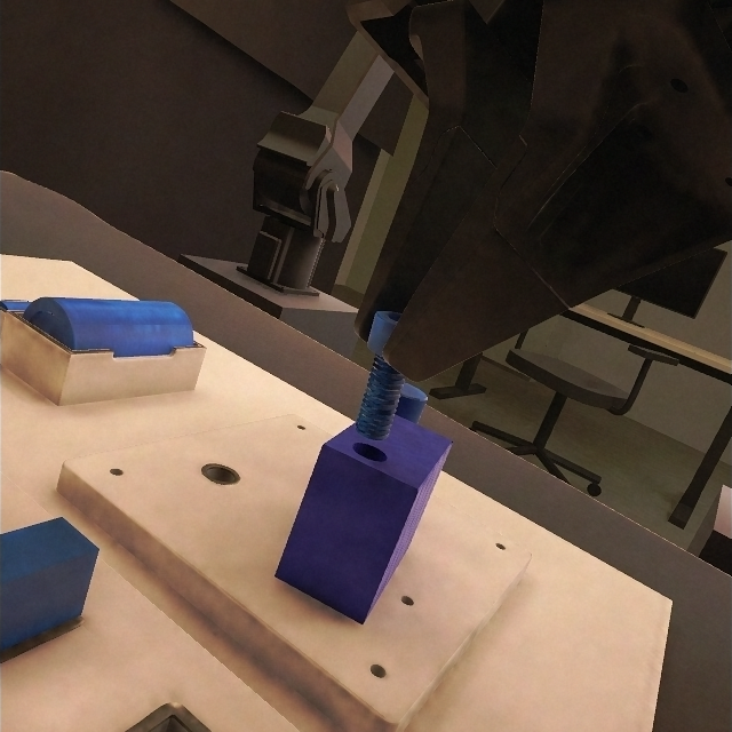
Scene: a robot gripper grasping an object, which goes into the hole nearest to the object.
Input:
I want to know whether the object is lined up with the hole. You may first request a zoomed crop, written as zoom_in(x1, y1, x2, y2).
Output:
zoom_in(290, 330, 450, 490)
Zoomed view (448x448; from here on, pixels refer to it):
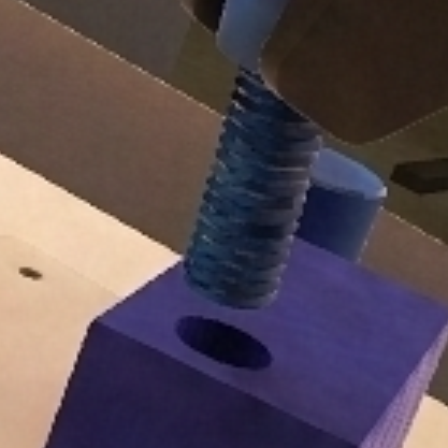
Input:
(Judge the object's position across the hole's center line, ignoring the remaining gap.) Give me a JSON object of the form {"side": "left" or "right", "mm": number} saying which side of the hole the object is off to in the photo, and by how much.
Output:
{"side": "left", "mm": 1.3}
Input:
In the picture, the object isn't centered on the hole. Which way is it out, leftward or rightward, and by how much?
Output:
Leftward, 1.3 mm
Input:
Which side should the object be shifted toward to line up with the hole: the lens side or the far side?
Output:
the far side
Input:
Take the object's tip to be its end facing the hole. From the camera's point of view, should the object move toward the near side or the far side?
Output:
Toward the far side.
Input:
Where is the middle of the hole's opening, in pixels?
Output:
[222, 342]
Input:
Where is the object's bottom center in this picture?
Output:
[228, 286]
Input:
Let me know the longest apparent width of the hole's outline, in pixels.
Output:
106 px
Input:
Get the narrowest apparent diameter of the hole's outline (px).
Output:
39 px
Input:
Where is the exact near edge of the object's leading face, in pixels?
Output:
[220, 305]
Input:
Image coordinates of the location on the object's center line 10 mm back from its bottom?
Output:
[258, 177]
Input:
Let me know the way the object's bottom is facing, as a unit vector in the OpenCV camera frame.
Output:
[-0.25, 0.92, 0.31]
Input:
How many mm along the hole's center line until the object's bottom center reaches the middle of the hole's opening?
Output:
6.1 mm
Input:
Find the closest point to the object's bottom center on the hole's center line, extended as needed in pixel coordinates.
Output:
[247, 279]
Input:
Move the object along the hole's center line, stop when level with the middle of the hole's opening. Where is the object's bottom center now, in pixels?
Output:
[203, 349]
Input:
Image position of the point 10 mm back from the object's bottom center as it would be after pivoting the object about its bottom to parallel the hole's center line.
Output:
[269, 178]
